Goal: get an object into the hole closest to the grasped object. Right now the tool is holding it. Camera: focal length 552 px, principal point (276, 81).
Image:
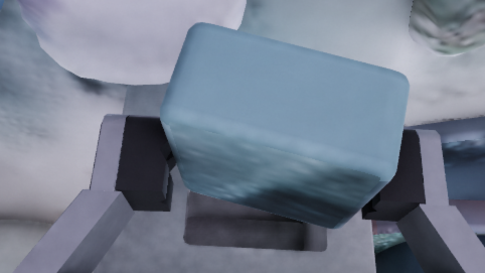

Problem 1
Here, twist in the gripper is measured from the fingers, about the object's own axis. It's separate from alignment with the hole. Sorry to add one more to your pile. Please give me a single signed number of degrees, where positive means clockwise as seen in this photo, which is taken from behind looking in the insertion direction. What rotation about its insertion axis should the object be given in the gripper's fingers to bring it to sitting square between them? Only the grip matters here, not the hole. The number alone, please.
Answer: -13
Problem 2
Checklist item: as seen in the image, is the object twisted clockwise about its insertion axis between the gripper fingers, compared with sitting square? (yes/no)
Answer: Yes
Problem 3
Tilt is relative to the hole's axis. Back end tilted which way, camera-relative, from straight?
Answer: Toward the camera.
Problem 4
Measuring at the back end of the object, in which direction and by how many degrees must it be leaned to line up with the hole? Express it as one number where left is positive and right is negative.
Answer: -2°
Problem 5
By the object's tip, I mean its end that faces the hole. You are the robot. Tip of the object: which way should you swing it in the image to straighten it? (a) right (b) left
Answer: b
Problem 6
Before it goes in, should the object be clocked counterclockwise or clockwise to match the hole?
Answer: counterclockwise
